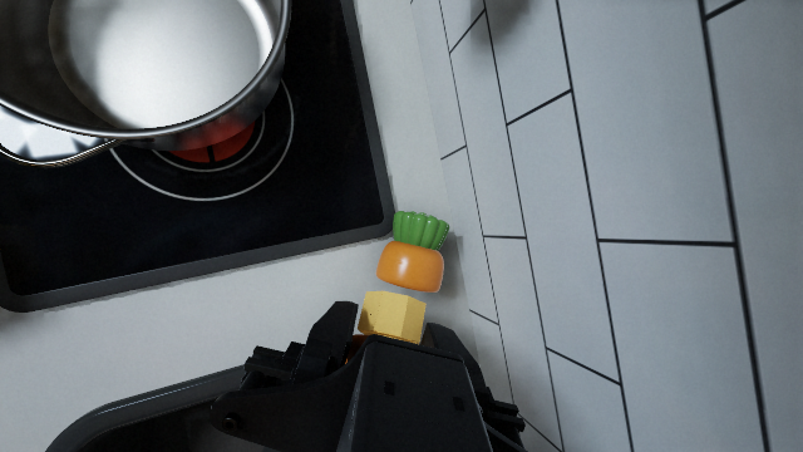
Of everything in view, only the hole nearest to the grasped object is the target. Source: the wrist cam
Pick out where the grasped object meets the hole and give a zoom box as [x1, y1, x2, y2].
[350, 250, 480, 380]
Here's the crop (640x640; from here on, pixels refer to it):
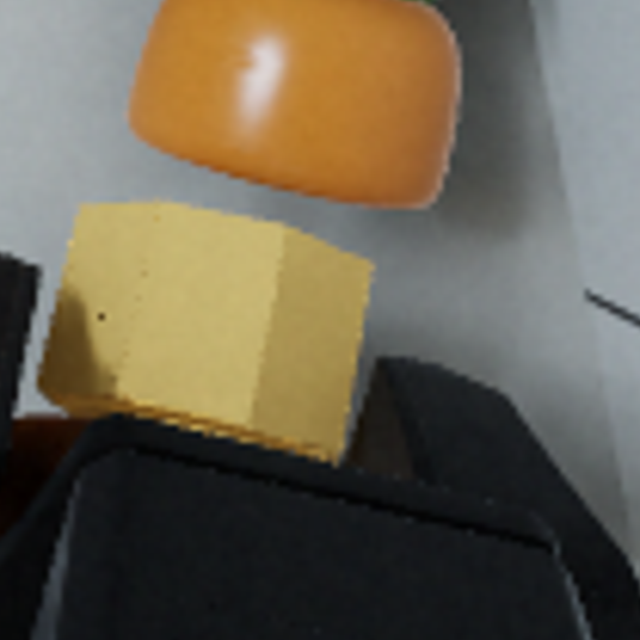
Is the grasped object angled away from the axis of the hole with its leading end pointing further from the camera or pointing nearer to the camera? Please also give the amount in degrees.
further, 21°
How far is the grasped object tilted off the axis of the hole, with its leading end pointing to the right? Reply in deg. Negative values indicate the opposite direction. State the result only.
-2
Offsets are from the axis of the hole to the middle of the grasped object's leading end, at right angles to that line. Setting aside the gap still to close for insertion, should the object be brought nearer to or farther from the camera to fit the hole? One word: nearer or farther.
farther
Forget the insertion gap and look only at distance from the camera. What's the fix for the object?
Move it away from the camera.
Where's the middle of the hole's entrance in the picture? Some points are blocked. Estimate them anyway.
[277, 171]
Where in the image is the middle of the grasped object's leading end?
[226, 247]
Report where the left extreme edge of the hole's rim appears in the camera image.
[145, 139]
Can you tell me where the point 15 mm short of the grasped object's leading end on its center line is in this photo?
[194, 399]
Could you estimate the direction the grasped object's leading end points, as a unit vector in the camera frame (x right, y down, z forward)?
[0.20, -0.89, 0.41]
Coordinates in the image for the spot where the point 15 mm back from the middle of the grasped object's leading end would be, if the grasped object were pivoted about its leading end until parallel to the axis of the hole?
[191, 394]
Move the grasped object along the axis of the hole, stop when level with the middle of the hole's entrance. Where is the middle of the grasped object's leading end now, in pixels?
[240, 186]
